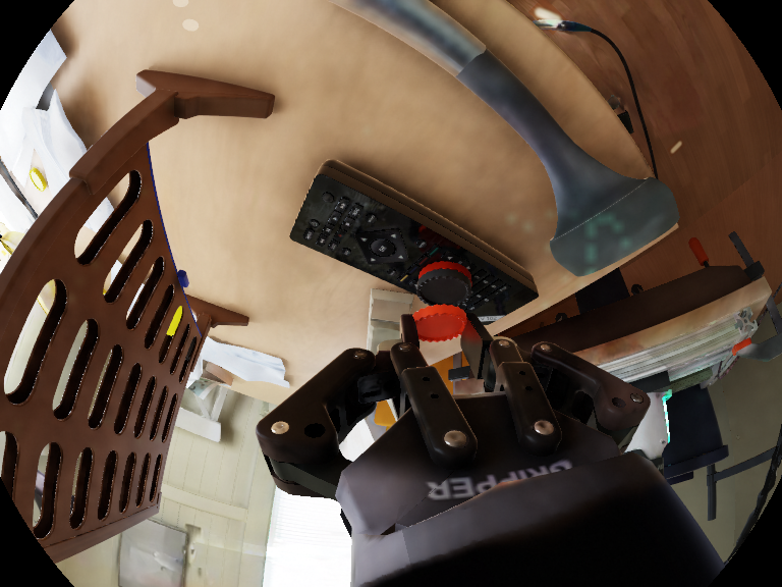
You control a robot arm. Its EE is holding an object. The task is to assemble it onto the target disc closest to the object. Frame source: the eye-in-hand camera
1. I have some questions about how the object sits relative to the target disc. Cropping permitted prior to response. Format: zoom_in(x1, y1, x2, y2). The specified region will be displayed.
zoom_in(370, 220, 500, 350)
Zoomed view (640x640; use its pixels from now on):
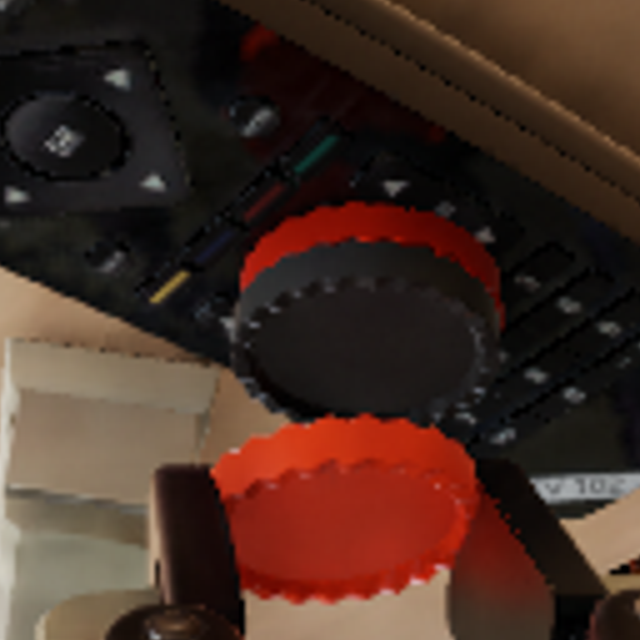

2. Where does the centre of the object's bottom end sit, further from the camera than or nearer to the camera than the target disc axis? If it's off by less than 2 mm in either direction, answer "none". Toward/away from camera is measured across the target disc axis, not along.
none

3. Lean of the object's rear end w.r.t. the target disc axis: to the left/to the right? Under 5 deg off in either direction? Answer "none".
Right

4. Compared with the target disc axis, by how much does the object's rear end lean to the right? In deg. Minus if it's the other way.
7

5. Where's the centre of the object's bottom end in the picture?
(335,492)

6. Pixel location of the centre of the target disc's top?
(365,364)

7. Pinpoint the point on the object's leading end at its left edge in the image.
(193,504)

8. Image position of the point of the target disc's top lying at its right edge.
(501,367)

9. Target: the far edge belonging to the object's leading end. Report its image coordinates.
(334,558)

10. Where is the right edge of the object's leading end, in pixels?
(476,479)

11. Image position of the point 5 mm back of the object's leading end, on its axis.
(339,530)

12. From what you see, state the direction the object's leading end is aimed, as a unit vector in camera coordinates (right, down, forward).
[-0.02, -0.81, 0.58]

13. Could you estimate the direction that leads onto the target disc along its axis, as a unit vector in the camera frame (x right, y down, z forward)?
[0.11, -0.82, 0.57]

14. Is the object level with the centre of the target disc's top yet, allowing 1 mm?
No

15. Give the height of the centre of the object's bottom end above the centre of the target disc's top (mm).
17

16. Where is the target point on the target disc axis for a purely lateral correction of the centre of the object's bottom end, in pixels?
(363,490)

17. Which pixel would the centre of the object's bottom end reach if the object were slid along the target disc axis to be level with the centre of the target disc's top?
(338,367)
